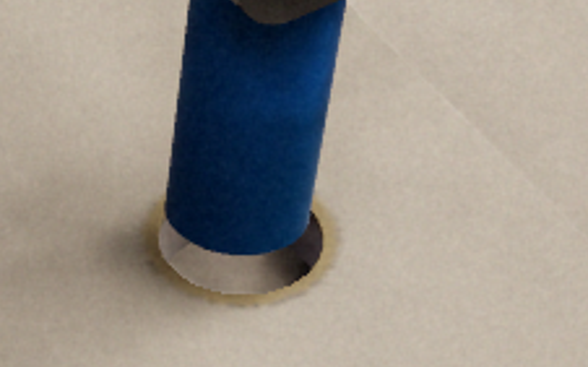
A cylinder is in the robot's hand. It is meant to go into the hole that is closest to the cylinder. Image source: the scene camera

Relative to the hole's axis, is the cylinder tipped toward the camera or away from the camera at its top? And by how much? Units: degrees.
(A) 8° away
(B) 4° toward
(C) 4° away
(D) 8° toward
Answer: A
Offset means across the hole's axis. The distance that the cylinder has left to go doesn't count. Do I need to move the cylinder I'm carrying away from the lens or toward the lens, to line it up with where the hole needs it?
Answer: I need to move it away from the lens.
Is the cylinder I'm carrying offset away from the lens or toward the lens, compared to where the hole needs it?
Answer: It's offset toward the lens.
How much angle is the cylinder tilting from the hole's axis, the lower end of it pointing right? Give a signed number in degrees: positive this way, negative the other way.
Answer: -5
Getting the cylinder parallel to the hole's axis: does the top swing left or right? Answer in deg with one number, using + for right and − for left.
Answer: -5
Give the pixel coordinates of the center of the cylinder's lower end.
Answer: (236,216)
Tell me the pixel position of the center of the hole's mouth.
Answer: (240,235)
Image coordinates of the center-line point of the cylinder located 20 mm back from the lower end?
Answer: (258,54)
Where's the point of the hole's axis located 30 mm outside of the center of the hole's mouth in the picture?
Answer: (247,14)
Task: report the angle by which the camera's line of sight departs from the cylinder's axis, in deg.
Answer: 55°
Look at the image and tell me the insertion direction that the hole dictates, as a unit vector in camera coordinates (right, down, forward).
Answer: [0.02, 0.77, 0.64]
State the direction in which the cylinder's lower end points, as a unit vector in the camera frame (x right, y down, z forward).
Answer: [-0.08, 0.85, 0.53]
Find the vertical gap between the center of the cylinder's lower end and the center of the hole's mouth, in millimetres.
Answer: 5 mm
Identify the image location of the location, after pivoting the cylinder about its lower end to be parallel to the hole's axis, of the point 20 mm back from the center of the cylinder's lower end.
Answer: (240,69)
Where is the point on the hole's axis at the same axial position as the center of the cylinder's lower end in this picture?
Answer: (241,202)
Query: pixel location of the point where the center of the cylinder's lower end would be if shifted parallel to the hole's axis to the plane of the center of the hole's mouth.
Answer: (235,249)
